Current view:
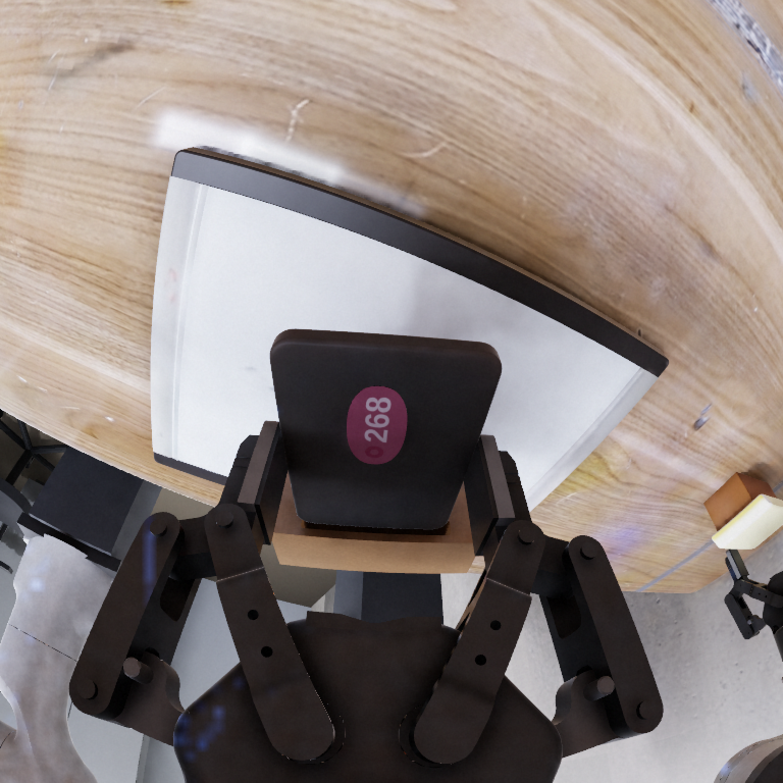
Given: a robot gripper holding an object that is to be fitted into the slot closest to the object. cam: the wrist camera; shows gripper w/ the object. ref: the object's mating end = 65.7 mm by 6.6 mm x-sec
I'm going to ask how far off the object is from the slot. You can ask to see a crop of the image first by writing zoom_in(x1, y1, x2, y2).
zoom_in(180, 260, 570, 650)
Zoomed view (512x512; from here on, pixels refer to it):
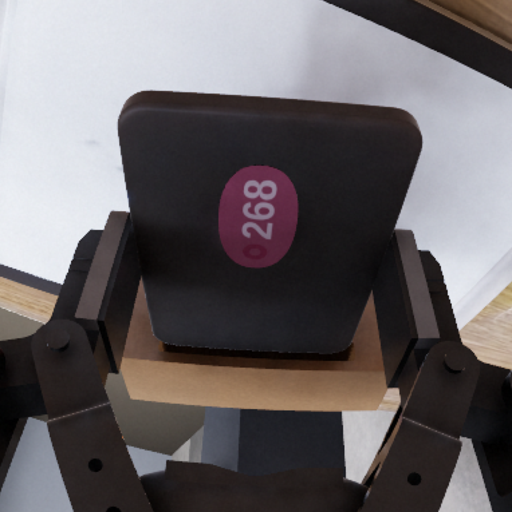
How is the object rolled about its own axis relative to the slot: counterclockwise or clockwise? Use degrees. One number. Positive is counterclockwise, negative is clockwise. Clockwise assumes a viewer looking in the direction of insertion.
0
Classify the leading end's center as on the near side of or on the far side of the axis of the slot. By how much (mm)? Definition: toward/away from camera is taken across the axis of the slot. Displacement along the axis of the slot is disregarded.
0.5 mm to the far side
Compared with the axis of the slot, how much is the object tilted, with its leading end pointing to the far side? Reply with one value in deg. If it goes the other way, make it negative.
3
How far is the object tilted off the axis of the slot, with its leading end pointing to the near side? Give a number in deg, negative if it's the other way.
-3
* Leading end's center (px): (252, 343)
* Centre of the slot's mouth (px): (257, 348)
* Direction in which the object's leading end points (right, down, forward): [-0.08, 0.74, 0.67]
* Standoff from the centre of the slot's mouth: 2.0 mm
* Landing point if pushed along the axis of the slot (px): (251, 346)
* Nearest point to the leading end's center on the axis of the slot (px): (257, 345)
